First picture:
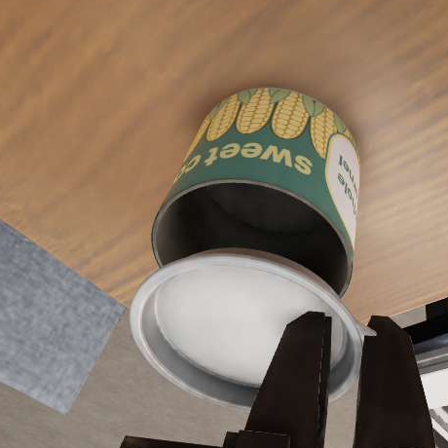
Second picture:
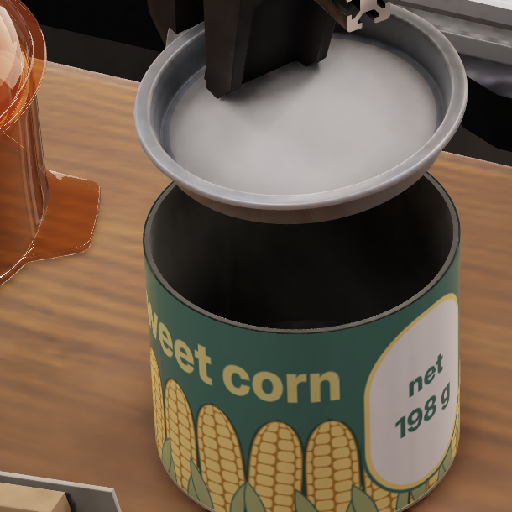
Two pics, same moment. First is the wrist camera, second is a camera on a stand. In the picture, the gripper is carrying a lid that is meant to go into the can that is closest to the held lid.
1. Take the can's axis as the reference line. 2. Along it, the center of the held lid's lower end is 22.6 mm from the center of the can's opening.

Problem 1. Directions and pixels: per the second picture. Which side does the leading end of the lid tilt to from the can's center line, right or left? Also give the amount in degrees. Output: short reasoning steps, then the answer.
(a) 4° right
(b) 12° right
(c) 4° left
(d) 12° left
Leading end at [303, 127]
10 mm back along its center line: [298, 89]
If it were straight, that would be at [302, 87]
The difference has a component of 3.6 px left
At about 5.02 px/mm, that's 3.6 / 5.02 = 0.7 mm
Its rear end leans asin(0.7 / 10) = 4° that way, so its leading end points right
Final answer: a

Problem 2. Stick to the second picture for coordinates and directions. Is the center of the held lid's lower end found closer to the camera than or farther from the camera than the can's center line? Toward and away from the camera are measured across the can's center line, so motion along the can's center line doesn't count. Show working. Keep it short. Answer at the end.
The second picture: leading end at [303, 127], can at [301, 232]
The first picture: leading end at [252, 325], can at [251, 262]
Let g be the gap along the axis, d the offset away from the second picture's camera, and s the offset to the right in the second picture
s ≈ 1.0 mm
In the second picture it looks 21.1 mm out along the axis: 0.79 g + 0.62 d = 21.1
In the first picture it looks 5.1 mm across the axis (right is positive): 0.97 d - 0.24 s = 5.1
Solving: g = 22.4 mm, d = 5.5 mm
Final answer: farther

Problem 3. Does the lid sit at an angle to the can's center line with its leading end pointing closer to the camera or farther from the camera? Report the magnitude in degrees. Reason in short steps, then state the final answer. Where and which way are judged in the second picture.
Leading end at [303, 127]
10 mm back along its center line: [298, 89]
If it were straight, that would be at [302, 87]
The difference has a component of 1.6 px closer to the camera
At about 2.94 px/mm, that's 1.6 / 2.94 = 0.5 mm
Its rear end leans asin(0.5 / 10) = 3° that way, so its leading end points farther from the camera
Final answer: farther, 3°
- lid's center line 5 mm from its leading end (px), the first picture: [248, 338]
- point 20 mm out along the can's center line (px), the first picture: [238, 310]
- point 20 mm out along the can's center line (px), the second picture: [299, 154]
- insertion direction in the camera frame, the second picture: [0.05, 0.79, 0.61]
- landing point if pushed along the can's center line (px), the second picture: [306, 216]
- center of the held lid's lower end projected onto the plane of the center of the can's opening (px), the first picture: [265, 270]

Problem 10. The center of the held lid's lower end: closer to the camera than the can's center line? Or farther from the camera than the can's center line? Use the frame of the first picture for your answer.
farther

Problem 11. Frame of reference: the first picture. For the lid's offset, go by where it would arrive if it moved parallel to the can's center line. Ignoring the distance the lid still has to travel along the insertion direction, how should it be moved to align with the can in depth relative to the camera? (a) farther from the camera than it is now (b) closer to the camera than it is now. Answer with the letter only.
b
